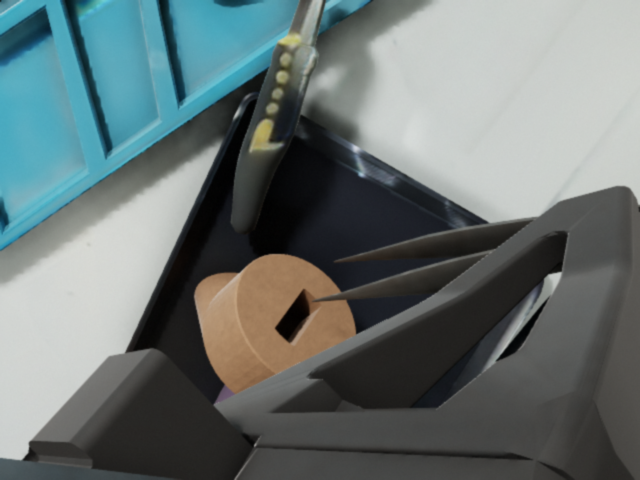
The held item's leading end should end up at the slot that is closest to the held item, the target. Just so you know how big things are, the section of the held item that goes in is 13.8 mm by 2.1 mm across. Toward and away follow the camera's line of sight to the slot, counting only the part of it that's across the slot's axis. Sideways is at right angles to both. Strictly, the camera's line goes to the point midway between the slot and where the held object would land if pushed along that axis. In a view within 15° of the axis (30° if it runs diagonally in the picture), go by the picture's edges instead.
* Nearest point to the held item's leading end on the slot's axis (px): (322, 298)
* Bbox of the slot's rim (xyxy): [274, 287, 322, 347]

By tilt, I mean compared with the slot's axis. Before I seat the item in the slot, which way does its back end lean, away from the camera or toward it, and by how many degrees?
Toward the camera, by 15 degrees.

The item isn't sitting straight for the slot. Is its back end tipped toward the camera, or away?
Toward

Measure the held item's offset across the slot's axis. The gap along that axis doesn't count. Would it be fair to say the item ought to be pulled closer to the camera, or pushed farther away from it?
pulled
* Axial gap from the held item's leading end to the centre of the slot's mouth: 11.6 mm
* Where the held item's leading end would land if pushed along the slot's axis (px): (300, 299)
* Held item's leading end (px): (323, 281)
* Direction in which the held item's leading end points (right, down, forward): [-0.57, 0.14, 0.81]

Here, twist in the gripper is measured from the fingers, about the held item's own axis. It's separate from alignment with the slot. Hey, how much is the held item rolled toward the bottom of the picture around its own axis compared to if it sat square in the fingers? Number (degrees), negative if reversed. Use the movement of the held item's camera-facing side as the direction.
10

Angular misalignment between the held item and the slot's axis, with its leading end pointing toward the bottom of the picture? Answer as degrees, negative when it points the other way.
-17

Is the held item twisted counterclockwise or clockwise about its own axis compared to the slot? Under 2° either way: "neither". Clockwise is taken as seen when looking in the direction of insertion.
Counterclockwise

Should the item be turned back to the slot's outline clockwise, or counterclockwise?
clockwise
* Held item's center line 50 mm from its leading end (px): (454, 259)
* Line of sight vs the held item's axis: 35°
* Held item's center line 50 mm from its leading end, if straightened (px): (447, 181)
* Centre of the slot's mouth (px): (299, 316)

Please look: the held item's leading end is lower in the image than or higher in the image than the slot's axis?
Higher

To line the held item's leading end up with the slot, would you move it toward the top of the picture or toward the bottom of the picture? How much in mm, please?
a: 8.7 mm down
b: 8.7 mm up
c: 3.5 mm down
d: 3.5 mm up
c
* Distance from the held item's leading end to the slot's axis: 5.5 mm
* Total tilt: 22°
